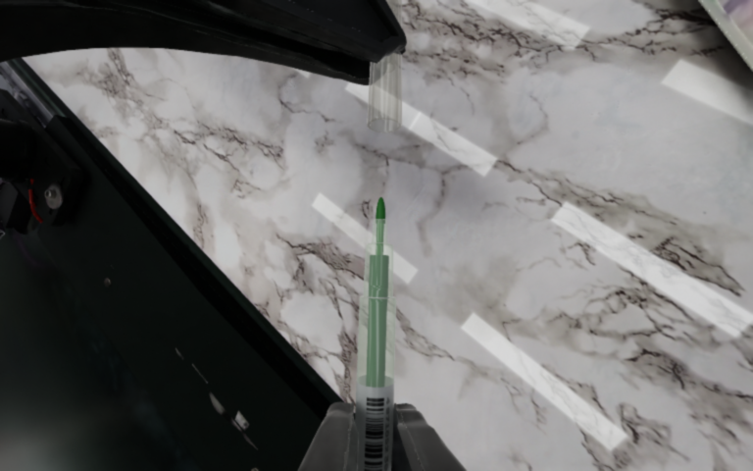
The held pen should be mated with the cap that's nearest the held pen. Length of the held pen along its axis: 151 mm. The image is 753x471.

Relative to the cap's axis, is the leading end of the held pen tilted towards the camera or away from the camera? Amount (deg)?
1 degree towards
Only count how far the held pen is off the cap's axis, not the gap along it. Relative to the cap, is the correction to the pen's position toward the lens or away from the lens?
Away from the lens
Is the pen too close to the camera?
Yes.
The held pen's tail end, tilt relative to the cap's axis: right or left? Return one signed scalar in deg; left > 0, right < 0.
0
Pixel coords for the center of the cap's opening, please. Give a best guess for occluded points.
(384,125)
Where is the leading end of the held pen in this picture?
(381,197)
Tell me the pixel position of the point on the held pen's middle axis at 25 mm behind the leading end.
(378,289)
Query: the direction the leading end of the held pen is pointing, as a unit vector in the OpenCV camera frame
[0.03, -0.99, 0.10]
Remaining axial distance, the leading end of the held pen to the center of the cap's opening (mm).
23.2 mm
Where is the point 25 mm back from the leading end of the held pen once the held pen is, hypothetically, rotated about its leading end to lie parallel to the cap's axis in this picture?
(379,289)
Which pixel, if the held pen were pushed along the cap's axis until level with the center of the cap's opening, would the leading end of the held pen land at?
(383,116)
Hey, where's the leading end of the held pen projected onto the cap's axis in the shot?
(382,201)
